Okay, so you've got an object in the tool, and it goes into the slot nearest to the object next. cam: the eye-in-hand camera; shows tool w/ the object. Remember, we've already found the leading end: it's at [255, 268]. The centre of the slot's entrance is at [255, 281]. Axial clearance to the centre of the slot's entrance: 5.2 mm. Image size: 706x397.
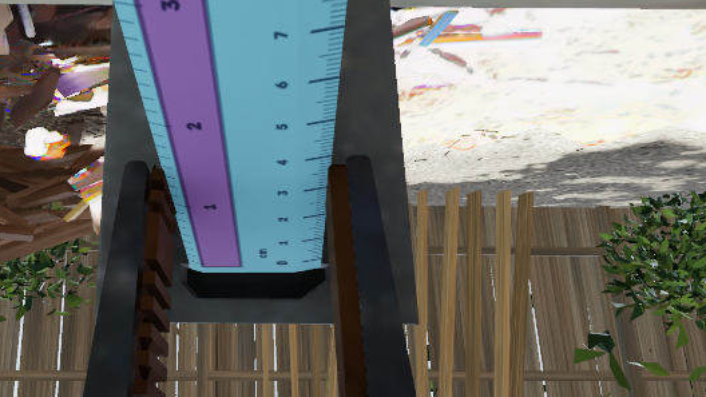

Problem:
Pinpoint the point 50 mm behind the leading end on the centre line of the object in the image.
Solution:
[242, 141]

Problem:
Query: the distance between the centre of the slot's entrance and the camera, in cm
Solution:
15.2 cm

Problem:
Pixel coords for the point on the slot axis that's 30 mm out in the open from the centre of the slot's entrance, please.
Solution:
[253, 273]

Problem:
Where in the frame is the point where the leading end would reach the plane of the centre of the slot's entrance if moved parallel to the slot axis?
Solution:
[255, 270]

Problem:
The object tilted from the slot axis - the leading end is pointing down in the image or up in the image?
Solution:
Down

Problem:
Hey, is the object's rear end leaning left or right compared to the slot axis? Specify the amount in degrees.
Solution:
Left, 1°

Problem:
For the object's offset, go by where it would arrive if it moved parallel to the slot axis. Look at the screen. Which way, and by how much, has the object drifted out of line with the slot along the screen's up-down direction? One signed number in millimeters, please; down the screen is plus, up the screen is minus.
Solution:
-2.5 mm
